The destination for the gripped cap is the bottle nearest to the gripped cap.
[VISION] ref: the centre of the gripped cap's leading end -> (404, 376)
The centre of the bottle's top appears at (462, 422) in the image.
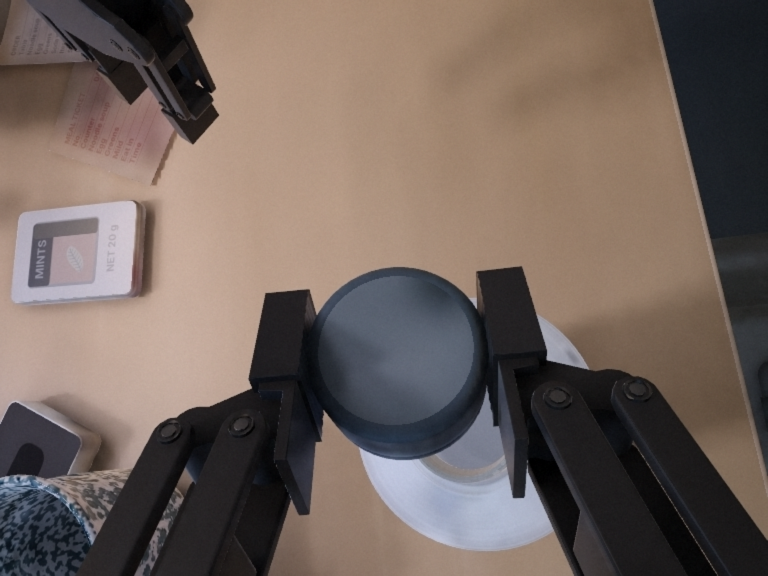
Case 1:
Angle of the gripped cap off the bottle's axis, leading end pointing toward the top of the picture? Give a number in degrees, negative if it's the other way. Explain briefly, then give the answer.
Leading end at (404, 376)
10 mm back along its center line: (399, 360)
If it were straight, that would be at (393, 373)
The difference has a component of 13.0 px toward the top of the picture
At about 5.83 px/mm, that's 13.0 / 5.83 = 2.2 mm
Its back end leans asin(2.2 / 10) = 13° that way, so its leading end points toward the bottom of the picture
Answer: -13
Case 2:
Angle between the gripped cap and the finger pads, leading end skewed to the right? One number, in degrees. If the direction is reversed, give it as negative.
0
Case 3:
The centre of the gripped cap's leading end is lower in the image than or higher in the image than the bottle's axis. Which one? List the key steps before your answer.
Leading end at (404, 376), bottle at (462, 422)
Gap along the axis ≈ 17.4 mm
Pushed straight on, it lands at (418, 380)
Its miss has a component of 41.6 px toward the top of the picture
Scale that way ≈ 4.77 px/mm
Offset = 41.6 / 4.77 = 8.7 mm
Answer: Higher
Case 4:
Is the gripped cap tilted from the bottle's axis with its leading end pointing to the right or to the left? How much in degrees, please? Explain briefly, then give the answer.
Leading end at (404, 376)
10 mm back along its center line: (399, 360)
If it were straight, that would be at (393, 373)
The difference has a component of 5.4 px to the right
At about 5.68 px/mm, that's 5.4 / 5.68 = 1.0 mm
Its back end leans asin(1.0 / 10) = 6° that way, so its leading end points to the left
Answer: Left, 6 deg
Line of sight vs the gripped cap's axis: 17 deg
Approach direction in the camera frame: [0.21, 0.19, 0.96]
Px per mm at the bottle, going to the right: 4.8
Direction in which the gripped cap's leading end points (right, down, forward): [0.12, 0.41, 0.90]
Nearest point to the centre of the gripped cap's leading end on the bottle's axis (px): (454, 424)
